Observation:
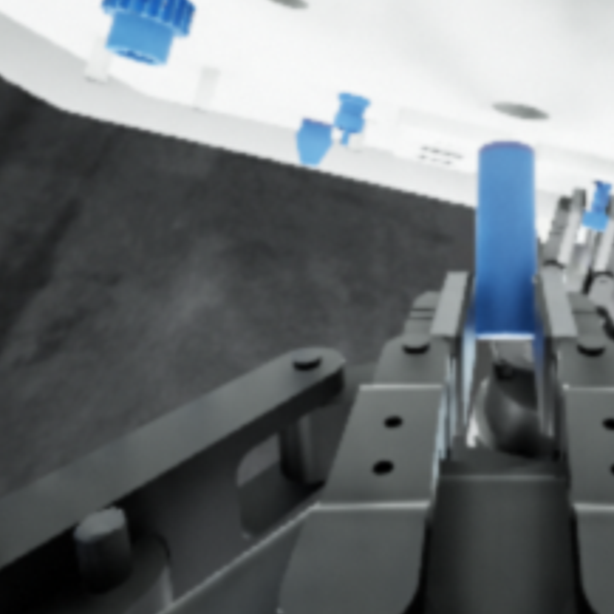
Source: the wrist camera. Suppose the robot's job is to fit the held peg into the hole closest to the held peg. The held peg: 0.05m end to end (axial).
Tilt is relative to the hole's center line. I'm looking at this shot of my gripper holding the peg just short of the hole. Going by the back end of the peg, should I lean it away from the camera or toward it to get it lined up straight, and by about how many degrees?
Away from the camera, 12°

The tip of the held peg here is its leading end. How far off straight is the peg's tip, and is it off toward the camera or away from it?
12°, away from the camera

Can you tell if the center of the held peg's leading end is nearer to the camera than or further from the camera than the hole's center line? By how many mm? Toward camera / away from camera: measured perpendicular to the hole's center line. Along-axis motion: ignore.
Hard to tell from this view: somewhere between 7.0 mm nearer and 8.0 mm further. A closer look or another angle would help.

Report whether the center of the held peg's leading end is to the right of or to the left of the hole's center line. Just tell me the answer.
Left
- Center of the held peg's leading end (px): [506, 150]
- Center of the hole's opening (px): [521, 112]
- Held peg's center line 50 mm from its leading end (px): [505, 336]
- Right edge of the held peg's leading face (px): [535, 151]
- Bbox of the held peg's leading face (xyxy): [477, 139, 535, 160]
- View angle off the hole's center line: 77°
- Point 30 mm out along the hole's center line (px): [499, 216]
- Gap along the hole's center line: 12.1 mm
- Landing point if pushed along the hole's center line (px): [514, 108]
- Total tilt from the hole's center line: 16°
